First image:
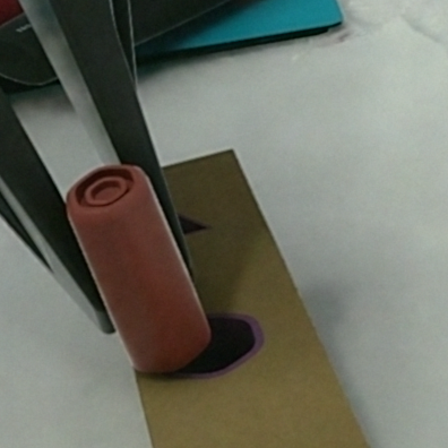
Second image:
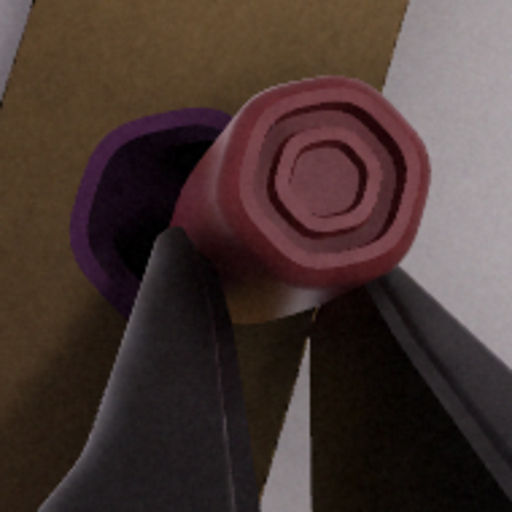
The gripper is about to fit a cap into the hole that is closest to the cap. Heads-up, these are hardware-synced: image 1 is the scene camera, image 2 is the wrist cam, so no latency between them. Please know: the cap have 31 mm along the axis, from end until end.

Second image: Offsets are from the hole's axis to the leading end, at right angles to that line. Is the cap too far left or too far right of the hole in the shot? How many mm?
Right, 5.1 mm

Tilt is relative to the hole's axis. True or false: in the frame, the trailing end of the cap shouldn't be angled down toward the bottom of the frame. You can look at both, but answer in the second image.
False

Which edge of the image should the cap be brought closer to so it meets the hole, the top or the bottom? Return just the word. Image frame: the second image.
top

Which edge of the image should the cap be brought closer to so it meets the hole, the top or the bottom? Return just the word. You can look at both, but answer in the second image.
top

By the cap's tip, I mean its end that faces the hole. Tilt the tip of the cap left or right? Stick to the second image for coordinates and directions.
Right

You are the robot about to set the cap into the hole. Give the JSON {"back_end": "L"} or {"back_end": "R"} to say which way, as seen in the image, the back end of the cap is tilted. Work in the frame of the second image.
{"back_end": "R"}

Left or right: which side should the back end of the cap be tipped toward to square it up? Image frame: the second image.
Left
